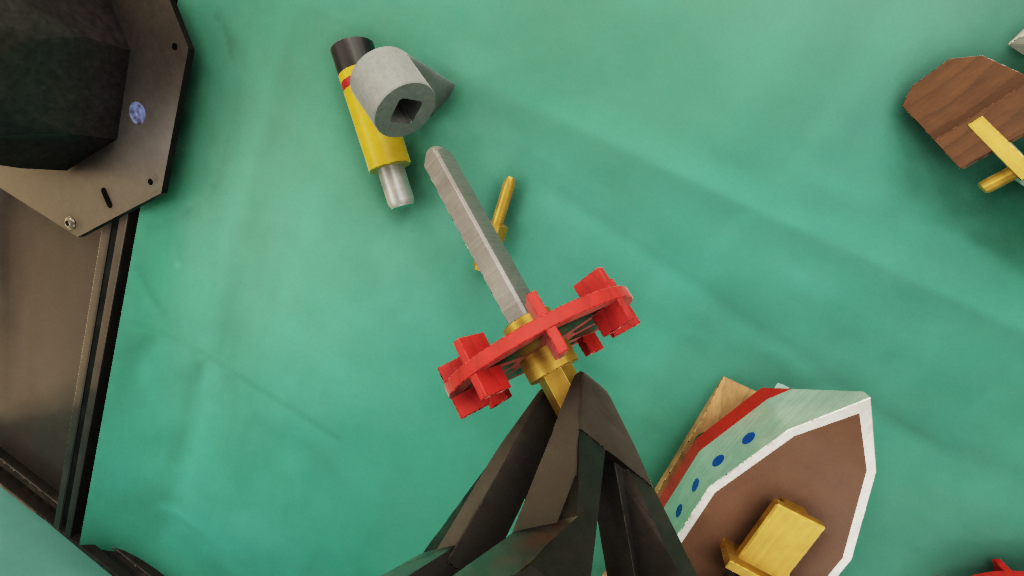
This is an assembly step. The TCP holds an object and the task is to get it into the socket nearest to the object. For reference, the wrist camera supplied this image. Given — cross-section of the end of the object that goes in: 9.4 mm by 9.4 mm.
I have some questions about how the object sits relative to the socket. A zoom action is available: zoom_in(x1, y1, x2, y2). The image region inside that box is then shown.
zoom_in(390, 60, 560, 230)
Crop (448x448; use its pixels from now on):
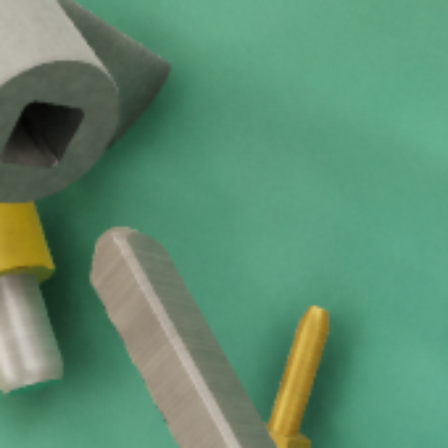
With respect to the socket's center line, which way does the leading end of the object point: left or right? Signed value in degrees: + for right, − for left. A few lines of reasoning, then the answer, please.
Leading end at (114, 241)
30 mm back along its center line: (201, 400)
If it were straight, that would be at (222, 395)
The difference has a component of 19.1 px left
At about 7.04 px/mm, that's 19.1 / 7.04 = 2.7 mm
Its rear end leans asin(2.7 / 30) = 5° that way, so its leading end points right
Final answer: 5
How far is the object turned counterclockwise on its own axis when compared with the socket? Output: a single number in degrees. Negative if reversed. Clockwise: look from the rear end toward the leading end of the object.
-3
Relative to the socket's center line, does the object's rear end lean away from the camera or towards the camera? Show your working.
Leading end at (114, 241)
30 mm back along its center line: (201, 400)
If it were straight, that would be at (222, 395)
The difference has a component of 6.6 px towards the camera
At about 2.92 px/mm, that's 6.6 / 2.92 = 2.3 mm
Its rear end leans asin(2.3 / 30) = 4° that way, so its leading end points away from the camera
Final answer: Towards
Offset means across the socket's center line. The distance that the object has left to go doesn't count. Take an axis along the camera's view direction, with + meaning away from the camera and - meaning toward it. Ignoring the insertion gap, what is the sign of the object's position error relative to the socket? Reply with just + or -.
+
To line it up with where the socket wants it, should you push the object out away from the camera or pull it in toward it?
Pull in
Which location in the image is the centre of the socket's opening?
(42, 135)
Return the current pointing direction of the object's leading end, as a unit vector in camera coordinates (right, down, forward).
[-0.46, -0.84, 0.29]
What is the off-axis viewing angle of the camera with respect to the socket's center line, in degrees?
52 deg
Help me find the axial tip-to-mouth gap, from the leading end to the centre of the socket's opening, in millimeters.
20.4 mm
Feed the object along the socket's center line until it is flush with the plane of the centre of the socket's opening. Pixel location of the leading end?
(46, 142)
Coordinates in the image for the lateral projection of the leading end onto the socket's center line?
(111, 235)
